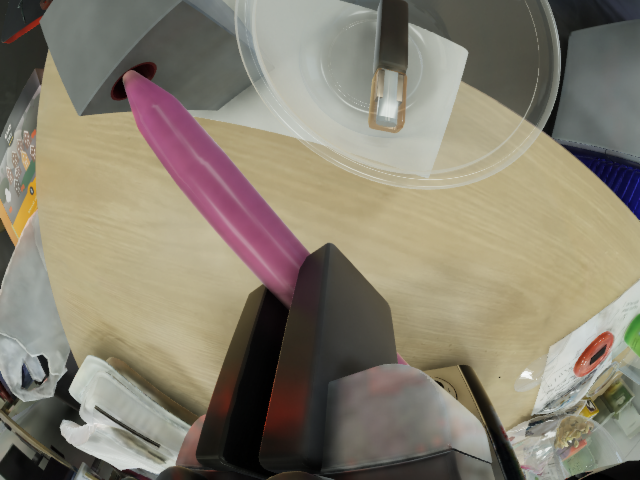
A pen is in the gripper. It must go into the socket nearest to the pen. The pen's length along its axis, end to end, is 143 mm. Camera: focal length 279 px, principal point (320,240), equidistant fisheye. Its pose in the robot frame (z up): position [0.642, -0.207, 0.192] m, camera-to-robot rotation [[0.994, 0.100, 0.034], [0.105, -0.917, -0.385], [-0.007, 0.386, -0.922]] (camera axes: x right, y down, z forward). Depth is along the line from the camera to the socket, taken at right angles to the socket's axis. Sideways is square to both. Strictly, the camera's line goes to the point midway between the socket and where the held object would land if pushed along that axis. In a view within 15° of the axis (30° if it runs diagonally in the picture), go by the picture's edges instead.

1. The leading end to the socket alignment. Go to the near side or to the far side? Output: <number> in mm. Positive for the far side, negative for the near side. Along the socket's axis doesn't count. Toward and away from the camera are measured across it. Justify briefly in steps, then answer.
Leading end at (127,74), socket at (133,81)
Gap along the axis ≈ 2.7 mm
Pushed straight in, it lands at (122,66)
Its miss has a component of 19.2 px to the near side
Scale that way ≈ 2.04 px/mm
Offset = 19.2 / 2.04 = 9.4 mm
Final answer: 9.4

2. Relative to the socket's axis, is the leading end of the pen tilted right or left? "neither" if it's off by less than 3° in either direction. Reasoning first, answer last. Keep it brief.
Leading end at (127,74)
50 mm back along its center line: (274,255)
If it were straight, that would be at (255,263)
The difference has a component of 18.6 px right
At about 4.97 px/mm, that's 18.6 / 4.97 = 3.7 mm
Its back end leans asin(3.7 / 50) = 4° that way, so its leading end points left
Final answer: Left

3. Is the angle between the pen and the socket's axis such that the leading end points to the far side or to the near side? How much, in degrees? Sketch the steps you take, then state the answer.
If it were straight, the pen would be seen about 59° from end-on
It's seen about 52° from end-on
Its back end leans 59 - 52 = 7° to the near side, so its leading end points to the far side
Final answer: 7° to the far side

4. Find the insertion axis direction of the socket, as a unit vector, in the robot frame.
[-0.62, 0.79, 0.00]

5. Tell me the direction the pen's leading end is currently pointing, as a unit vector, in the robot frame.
[-0.70, 0.71, -0.07]
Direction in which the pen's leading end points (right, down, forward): [-0.62, -0.75, -0.24]
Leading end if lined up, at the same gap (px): (138,89)
